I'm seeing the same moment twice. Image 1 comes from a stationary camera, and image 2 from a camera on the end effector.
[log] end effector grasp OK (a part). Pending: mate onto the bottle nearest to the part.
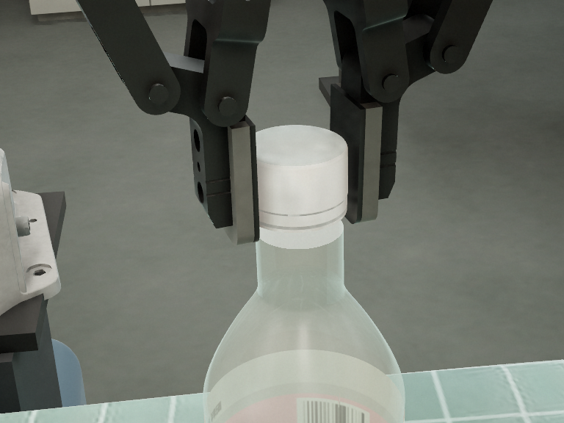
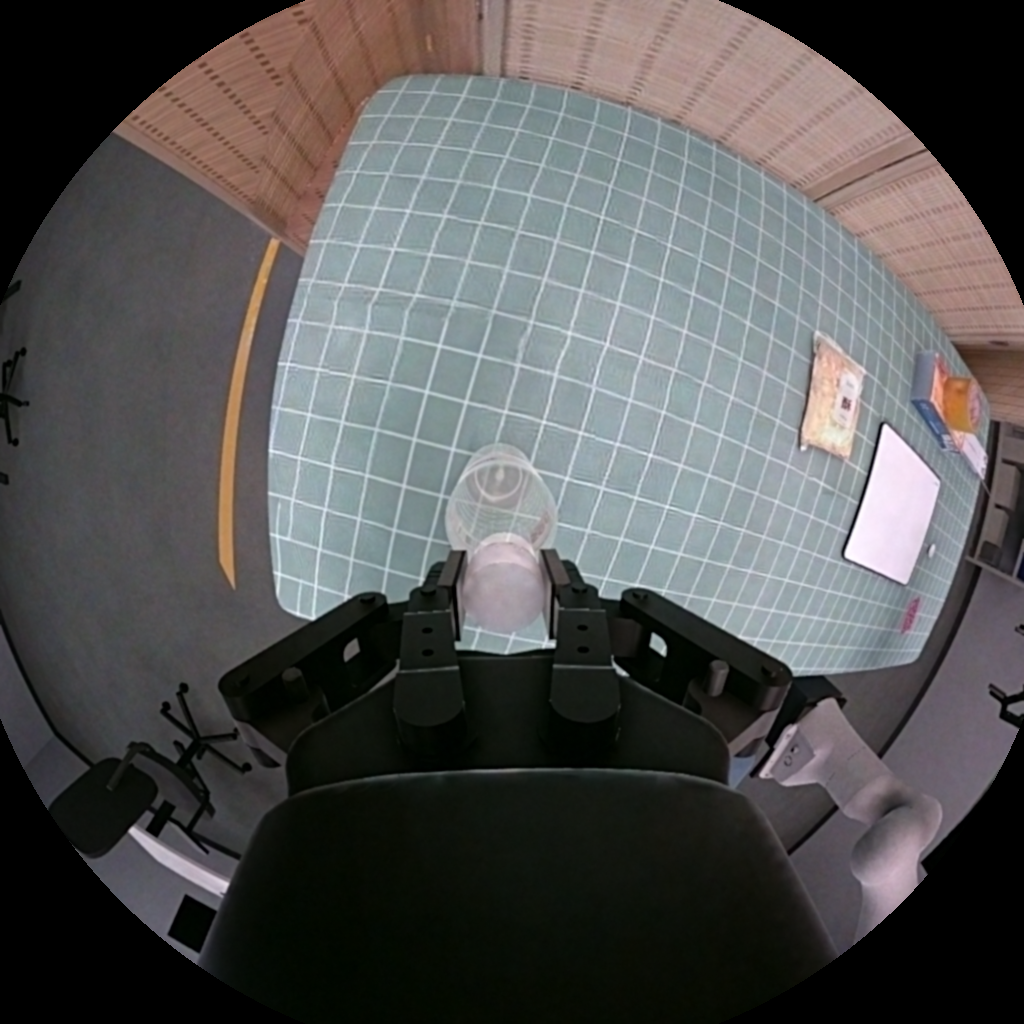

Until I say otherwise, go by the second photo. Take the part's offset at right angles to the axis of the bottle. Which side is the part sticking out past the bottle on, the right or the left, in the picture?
left
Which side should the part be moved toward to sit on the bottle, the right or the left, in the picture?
right
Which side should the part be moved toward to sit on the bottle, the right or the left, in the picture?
right
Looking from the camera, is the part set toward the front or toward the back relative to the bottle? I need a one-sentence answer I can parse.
It is set toward the back.
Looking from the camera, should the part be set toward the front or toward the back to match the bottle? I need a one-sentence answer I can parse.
It should be set toward the front.
